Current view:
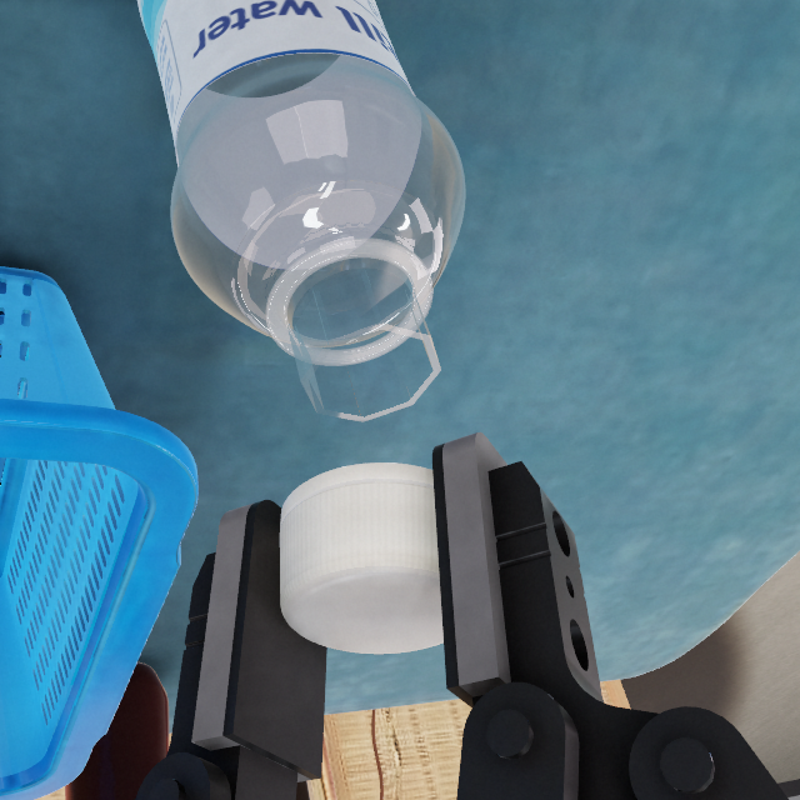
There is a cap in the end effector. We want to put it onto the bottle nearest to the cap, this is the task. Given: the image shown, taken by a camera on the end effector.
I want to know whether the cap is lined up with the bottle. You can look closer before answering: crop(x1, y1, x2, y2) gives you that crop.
crop(110, 190, 600, 680)
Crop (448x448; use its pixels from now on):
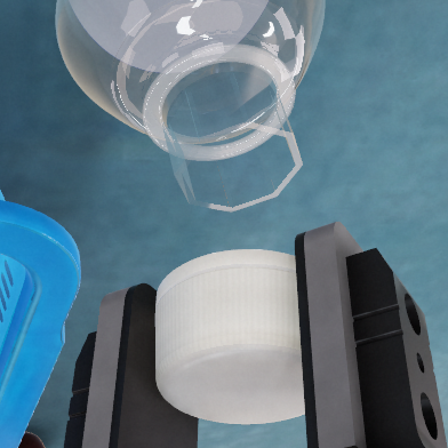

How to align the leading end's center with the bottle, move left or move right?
Right

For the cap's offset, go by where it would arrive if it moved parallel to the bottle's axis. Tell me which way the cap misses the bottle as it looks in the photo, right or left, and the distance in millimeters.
Left, 5 millimeters

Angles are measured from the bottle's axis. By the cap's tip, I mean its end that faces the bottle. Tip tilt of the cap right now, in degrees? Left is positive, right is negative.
-13°

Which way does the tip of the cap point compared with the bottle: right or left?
Right
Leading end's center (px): (247, 298)
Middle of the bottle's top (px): (240, 169)
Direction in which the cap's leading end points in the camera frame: [-0.02, -0.79, 0.62]
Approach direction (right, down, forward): [-0.25, -0.75, 0.62]

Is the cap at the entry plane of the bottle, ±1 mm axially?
No
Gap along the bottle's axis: 28 mm
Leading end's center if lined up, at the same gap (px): (277, 291)
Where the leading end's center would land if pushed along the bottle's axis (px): (212, 175)
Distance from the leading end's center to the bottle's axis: 5 mm
